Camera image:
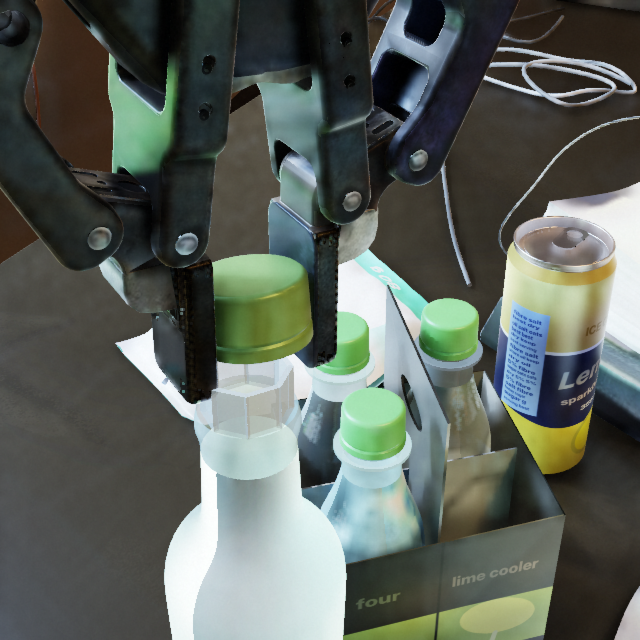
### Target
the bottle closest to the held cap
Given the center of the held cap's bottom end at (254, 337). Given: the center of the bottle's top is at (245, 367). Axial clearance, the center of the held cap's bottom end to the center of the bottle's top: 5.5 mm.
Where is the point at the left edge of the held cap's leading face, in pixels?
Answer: (195, 344)
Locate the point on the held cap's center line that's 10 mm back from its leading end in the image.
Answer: (250, 298)
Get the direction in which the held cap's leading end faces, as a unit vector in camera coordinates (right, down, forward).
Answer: [0.08, 0.91, 0.41]
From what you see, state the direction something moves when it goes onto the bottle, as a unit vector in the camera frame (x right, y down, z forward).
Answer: [0.00, 0.83, 0.56]
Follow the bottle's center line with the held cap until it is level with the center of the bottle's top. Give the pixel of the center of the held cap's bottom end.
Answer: (255, 356)
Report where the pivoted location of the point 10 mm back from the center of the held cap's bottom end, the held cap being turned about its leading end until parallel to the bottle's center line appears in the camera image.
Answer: (253, 302)
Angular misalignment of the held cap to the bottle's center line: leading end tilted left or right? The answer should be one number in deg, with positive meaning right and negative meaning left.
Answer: 4
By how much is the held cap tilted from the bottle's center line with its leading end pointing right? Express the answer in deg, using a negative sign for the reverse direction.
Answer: 4
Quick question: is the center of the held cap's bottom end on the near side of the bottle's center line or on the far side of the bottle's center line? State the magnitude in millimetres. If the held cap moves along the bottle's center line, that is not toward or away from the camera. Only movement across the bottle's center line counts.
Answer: 4 mm to the far side
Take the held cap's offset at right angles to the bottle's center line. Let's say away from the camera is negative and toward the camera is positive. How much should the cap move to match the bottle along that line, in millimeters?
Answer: +4 mm
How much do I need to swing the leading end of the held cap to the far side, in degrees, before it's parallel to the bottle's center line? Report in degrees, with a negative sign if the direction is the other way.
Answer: 10
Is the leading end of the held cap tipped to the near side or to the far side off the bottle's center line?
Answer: Near side
